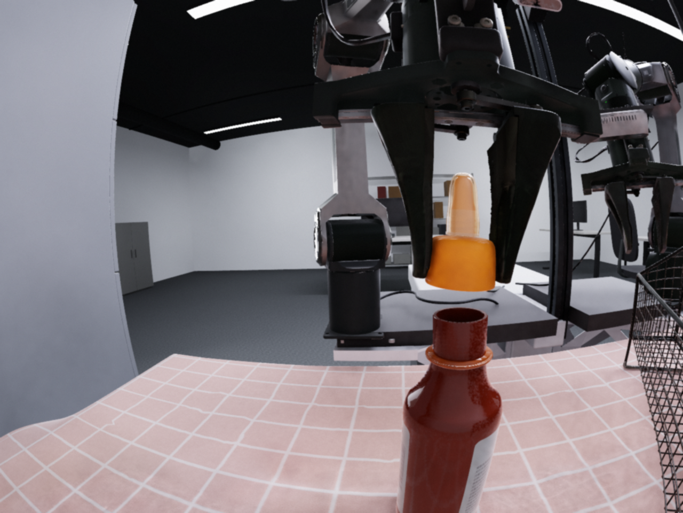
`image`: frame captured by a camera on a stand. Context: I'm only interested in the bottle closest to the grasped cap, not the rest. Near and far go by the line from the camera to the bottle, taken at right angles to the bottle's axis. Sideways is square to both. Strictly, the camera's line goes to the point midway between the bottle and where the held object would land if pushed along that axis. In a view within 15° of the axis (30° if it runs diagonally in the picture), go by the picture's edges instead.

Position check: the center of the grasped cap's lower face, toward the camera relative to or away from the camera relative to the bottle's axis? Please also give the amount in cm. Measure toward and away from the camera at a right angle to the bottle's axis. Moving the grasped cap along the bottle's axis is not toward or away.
away, 0.53 cm
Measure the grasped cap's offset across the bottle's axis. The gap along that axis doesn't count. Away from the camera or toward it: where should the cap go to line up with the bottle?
Toward it
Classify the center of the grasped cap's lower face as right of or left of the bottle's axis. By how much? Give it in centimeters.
left, 0.06 cm
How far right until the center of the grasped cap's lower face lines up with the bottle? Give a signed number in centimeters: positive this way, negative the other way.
0.06
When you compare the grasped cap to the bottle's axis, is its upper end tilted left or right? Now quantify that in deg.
right, 4.5°
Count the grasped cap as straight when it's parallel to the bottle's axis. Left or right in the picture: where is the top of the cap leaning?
Right
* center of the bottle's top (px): [460, 314]
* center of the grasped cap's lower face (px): [459, 284]
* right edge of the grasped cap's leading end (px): [494, 287]
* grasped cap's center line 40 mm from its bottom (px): [465, 194]
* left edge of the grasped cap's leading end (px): [425, 281]
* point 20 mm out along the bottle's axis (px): [461, 269]
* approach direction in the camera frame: [0.05, 0.99, 0.11]
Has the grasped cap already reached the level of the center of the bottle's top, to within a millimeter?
no
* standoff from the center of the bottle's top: 1.26 cm
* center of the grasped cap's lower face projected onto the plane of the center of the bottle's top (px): [459, 311]
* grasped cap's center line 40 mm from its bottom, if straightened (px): [458, 194]
